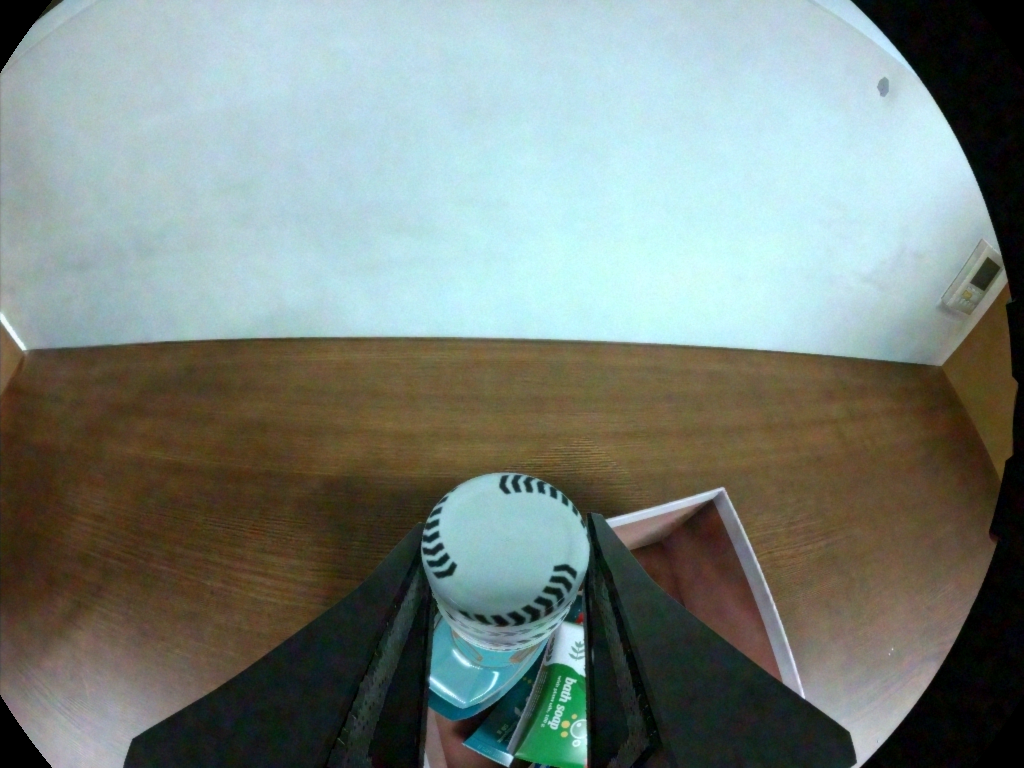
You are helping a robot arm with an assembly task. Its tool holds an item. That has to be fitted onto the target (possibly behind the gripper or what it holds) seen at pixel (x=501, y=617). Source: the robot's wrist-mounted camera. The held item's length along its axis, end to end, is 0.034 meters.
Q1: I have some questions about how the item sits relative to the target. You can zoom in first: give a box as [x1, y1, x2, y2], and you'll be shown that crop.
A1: [360, 510, 600, 750]
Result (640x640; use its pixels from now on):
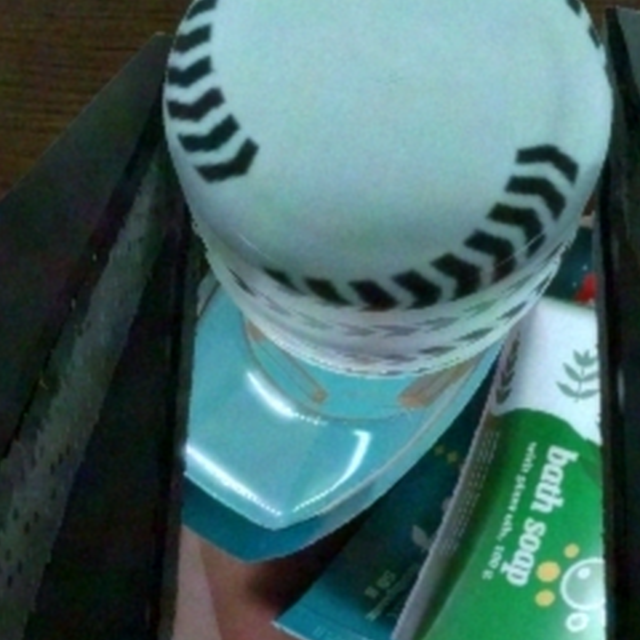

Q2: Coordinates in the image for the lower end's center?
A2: (382, 214)

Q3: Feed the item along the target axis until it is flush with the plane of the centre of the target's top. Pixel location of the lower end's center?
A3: (378, 224)

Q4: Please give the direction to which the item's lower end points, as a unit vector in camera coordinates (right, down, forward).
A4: [-0.03, 0.70, 0.72]

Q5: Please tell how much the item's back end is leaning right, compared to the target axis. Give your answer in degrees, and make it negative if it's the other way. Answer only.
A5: -4

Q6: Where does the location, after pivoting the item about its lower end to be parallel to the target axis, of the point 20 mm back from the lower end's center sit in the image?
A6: (403, 172)

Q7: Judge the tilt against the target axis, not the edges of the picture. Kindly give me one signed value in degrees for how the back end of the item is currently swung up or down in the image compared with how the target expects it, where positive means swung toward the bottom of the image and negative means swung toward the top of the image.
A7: -6°

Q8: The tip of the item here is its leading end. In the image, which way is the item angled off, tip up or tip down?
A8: Tip down

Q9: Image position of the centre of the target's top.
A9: (376, 286)

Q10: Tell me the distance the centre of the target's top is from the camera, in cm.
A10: 11.3 cm

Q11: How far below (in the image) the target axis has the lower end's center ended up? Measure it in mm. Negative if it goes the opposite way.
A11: -6

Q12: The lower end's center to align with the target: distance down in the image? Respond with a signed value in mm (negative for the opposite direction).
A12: 6
